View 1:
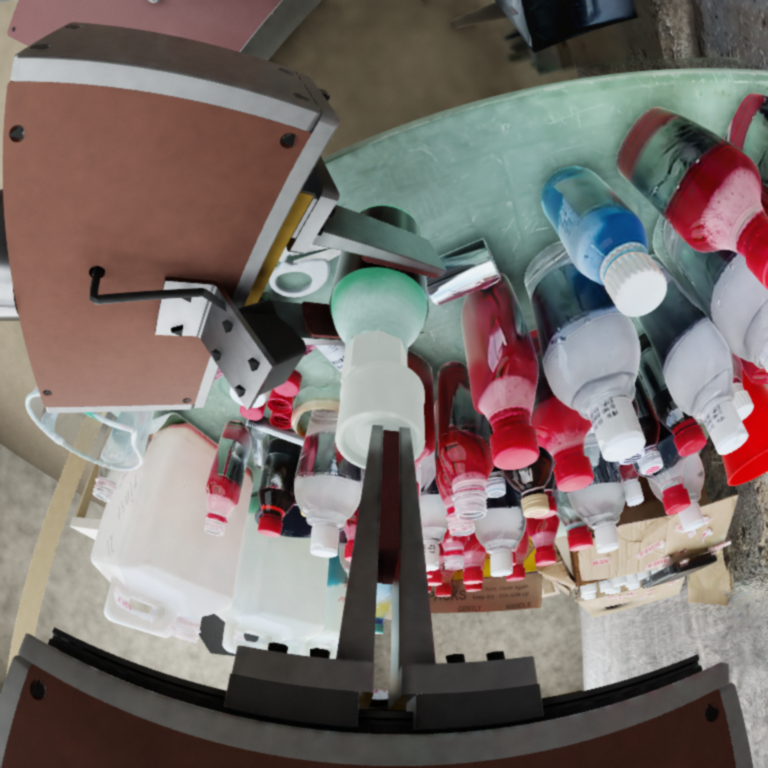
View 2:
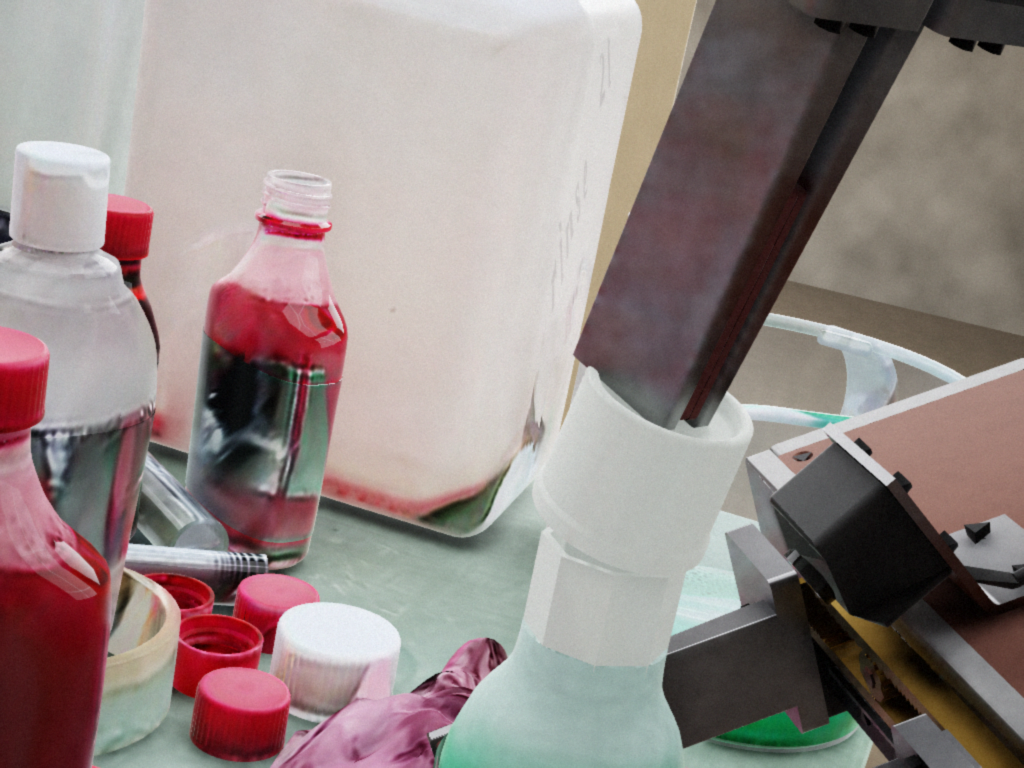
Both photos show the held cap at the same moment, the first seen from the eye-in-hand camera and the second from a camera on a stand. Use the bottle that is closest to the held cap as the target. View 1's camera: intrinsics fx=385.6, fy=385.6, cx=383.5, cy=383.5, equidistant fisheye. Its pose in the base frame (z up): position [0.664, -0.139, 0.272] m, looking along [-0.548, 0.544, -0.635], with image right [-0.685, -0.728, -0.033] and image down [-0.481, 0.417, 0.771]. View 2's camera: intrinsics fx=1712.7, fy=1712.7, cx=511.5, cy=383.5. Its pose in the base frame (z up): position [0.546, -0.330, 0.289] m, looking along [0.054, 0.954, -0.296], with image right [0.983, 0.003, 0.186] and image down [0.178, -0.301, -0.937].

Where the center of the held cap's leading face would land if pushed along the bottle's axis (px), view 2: [609, 553]
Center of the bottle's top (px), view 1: [374, 384]
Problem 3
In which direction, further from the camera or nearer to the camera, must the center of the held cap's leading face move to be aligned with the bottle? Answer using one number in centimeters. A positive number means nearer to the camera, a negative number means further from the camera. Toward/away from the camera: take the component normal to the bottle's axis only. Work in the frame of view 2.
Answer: -0.39
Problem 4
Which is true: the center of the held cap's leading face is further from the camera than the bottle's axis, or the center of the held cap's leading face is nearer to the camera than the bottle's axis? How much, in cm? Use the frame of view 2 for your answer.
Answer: Nearer, 0.39 cm
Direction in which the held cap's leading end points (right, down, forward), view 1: [0.03, -0.62, 0.78]
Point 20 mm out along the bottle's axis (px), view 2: [638, 438]
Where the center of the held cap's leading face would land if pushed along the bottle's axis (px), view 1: [383, 381]
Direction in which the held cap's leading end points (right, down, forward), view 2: [-0.33, 0.85, 0.42]
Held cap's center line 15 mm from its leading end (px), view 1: [381, 420]
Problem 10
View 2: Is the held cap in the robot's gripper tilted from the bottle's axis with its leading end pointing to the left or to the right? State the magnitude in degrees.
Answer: Left, 10°
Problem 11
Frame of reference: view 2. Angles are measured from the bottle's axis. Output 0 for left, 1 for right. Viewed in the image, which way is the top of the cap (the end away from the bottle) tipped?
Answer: 1
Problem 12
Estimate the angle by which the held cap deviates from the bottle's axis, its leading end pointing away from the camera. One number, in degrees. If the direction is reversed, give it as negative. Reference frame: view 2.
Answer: 7
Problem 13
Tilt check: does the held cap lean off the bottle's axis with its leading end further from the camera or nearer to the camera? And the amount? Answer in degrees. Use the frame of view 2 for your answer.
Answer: Further, 7°
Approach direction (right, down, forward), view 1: [0.03, -0.77, 0.64]
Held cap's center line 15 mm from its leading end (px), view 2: [647, 452]
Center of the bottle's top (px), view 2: [614, 545]
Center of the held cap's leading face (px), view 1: [382, 392]
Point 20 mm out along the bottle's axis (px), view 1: [371, 428]
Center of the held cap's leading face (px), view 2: [615, 525]
